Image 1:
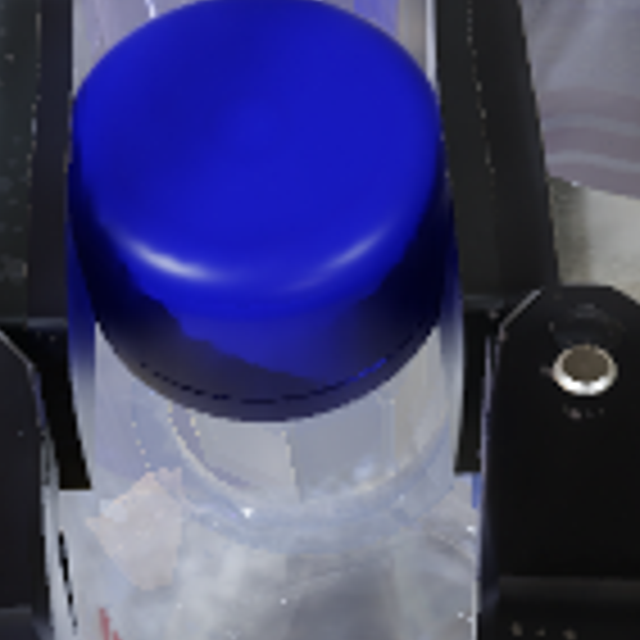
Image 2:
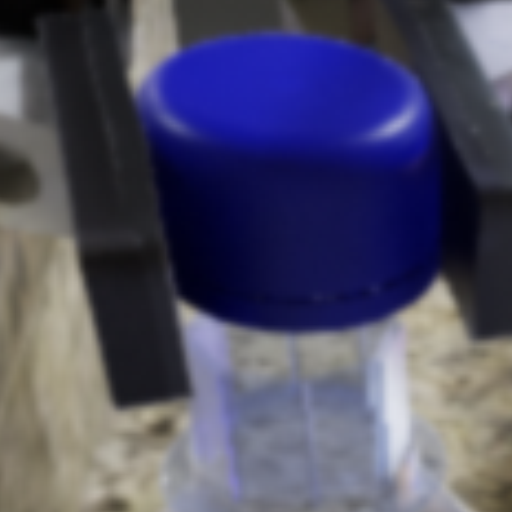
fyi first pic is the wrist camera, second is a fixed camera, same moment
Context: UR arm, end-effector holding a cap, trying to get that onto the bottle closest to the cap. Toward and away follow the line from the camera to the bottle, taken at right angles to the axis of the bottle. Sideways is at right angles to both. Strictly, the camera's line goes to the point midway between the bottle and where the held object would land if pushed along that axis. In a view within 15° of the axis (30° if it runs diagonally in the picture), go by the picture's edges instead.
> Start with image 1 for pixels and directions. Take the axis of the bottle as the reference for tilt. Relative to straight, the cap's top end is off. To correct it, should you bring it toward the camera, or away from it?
toward
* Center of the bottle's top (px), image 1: [296, 308]
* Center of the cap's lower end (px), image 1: [268, 265]
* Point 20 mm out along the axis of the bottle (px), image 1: [281, 203]
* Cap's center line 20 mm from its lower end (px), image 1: [248, 128]
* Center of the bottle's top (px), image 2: [293, 329]
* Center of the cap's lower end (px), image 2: [303, 258]
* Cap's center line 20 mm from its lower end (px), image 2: [289, 88]
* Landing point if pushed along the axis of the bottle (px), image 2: [309, 328]
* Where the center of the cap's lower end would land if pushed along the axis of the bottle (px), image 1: [276, 309]
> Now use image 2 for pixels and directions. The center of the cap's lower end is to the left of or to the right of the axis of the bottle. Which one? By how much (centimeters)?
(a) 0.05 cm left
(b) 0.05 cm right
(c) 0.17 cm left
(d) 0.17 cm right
d
